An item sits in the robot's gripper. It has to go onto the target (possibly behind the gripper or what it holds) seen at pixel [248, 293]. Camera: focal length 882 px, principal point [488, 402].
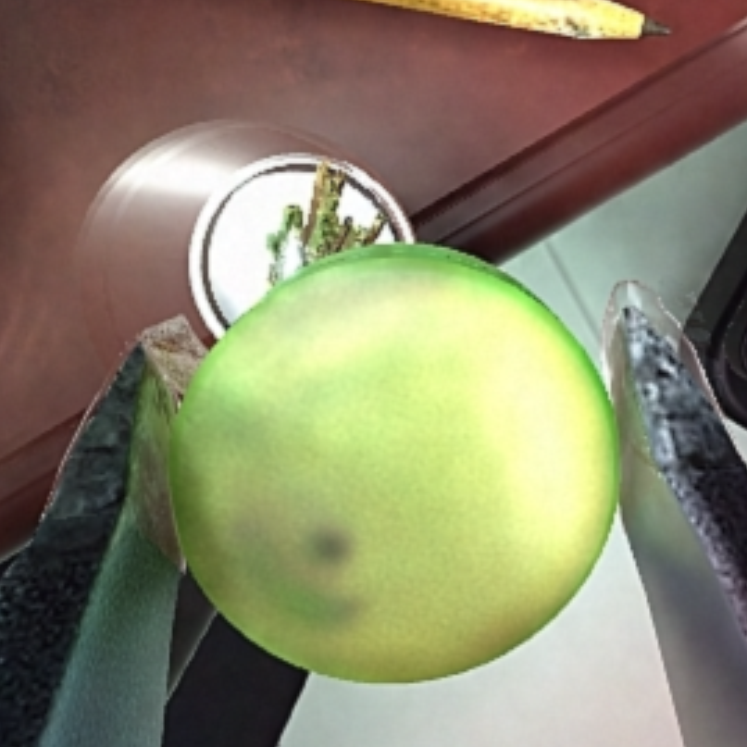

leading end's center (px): [401, 438]
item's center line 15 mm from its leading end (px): [404, 479]

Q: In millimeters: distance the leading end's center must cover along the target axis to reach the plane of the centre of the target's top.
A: Unclear when looking along the axis: about 5 to 18 mm. A side view would settle it.
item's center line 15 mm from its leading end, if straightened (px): [404, 470]
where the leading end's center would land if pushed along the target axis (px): [400, 421]

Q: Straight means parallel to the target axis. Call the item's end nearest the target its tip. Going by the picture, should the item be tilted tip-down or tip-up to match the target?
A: tip-down

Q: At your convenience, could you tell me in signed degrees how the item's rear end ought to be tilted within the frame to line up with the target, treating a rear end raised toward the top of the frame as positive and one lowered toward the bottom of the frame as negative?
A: +4°

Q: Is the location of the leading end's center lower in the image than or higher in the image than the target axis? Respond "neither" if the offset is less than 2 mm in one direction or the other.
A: lower

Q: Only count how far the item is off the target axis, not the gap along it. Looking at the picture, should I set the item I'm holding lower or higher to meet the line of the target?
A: higher

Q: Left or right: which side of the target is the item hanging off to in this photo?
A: right

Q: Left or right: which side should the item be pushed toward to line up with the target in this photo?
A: left
